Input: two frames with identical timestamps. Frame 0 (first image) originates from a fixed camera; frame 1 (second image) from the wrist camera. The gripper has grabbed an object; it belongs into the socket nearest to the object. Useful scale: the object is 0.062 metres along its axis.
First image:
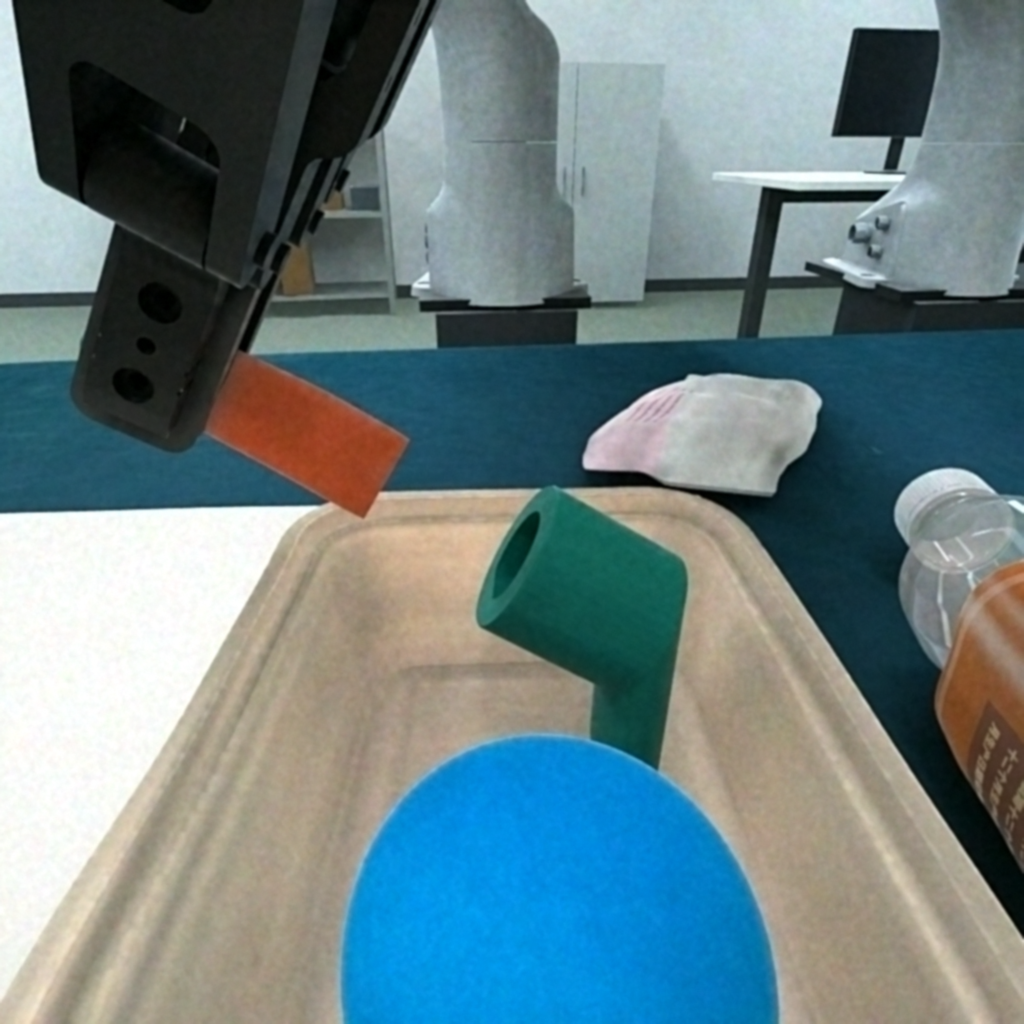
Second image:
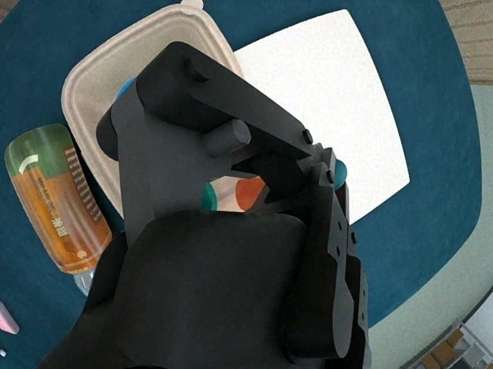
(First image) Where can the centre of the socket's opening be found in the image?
(514, 554)
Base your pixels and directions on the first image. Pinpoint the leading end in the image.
(388, 480)
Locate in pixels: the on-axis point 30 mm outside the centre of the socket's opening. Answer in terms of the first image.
(389, 488)
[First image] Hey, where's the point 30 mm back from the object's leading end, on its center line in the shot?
(253, 409)
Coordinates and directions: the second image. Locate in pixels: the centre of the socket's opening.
(202, 200)
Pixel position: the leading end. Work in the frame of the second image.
(242, 195)
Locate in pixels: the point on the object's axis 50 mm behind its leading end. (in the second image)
(326, 180)
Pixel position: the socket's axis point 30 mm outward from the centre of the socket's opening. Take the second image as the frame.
(240, 192)
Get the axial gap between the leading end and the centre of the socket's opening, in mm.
31.0 mm
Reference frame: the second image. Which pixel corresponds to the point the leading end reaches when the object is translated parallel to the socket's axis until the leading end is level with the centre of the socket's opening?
(202, 202)
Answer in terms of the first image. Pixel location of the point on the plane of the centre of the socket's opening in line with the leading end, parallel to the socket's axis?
(516, 548)
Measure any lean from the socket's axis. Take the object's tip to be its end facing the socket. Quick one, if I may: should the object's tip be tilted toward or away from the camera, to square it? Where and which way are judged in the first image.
Away
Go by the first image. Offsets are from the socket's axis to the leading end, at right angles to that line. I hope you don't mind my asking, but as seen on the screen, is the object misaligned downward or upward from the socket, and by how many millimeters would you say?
Upward, 1.4 mm
